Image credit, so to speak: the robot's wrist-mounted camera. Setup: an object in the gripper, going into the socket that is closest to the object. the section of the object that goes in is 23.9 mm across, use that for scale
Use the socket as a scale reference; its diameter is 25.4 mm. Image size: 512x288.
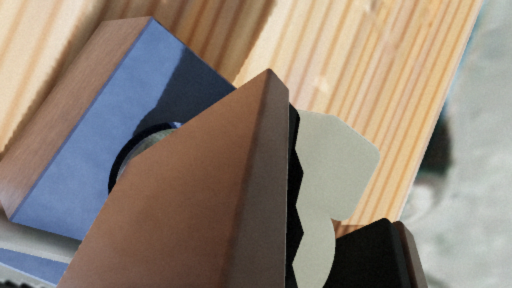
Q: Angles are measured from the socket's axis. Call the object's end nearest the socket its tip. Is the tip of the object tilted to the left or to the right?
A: The tip is tilted to the right.
